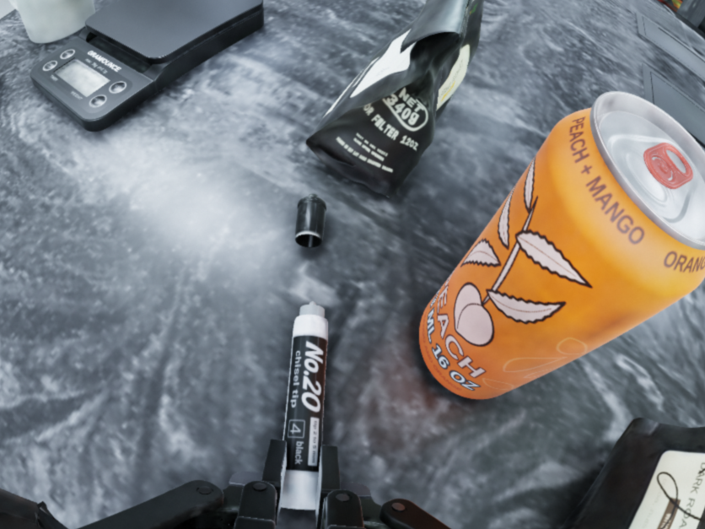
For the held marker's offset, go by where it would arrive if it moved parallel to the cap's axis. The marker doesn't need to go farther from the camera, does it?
Yes, it does.

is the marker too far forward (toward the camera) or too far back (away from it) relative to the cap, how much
too far forward, 2 mm

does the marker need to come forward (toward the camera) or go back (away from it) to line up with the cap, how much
back, 2 mm

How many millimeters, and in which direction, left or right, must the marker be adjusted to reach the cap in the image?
5 mm, left

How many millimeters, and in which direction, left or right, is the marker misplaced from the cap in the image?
5 mm, right
